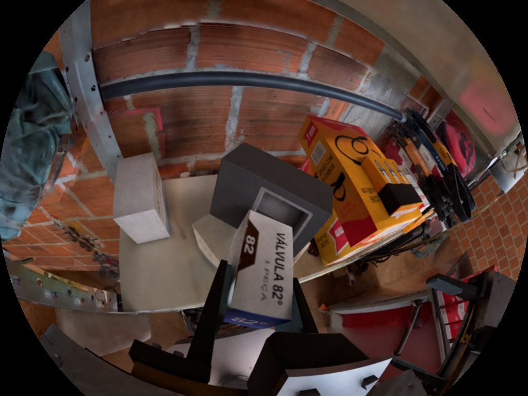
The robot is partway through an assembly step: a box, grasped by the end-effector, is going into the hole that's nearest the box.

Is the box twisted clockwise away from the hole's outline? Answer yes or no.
Yes
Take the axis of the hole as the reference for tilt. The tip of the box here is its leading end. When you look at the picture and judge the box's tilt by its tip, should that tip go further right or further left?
The tip should go further right.
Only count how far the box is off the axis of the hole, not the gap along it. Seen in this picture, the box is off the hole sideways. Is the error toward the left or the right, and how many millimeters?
Toward the left, 7.1 mm
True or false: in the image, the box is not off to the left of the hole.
False
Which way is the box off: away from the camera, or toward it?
away
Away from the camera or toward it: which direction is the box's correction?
Toward the camera.
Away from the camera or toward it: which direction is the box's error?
Away from the camera.
